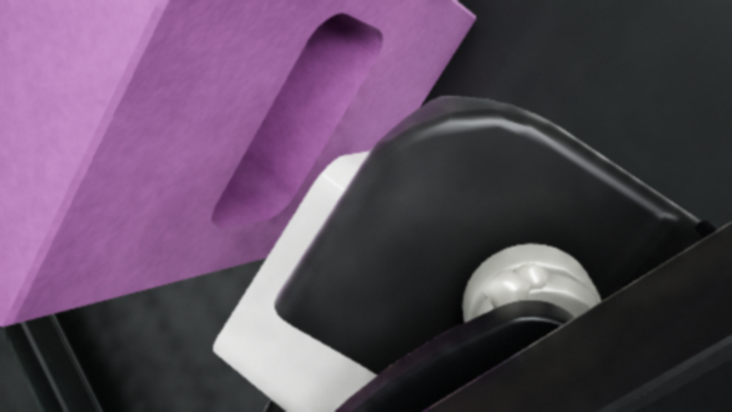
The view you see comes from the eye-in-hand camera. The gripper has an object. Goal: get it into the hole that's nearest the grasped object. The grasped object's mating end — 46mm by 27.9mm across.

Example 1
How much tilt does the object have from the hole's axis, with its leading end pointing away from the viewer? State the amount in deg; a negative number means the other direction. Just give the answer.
-6

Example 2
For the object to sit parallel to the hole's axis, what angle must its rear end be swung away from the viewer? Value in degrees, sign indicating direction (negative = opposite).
-6

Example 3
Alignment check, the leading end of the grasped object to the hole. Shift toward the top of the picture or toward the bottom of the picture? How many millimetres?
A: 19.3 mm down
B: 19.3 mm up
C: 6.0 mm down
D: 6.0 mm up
B

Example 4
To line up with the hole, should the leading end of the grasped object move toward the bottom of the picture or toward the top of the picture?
up

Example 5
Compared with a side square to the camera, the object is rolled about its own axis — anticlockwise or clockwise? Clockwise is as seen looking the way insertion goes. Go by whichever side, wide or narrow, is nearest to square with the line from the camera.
anticlockwise

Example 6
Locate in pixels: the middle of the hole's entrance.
[301, 127]

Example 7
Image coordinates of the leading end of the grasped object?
[295, 249]

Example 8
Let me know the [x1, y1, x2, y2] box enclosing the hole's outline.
[213, 14, 382, 226]

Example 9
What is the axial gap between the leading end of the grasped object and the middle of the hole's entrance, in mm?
14.4

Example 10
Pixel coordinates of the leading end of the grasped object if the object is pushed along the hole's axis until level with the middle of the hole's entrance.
[242, 205]

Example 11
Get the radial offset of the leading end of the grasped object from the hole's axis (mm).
19.3
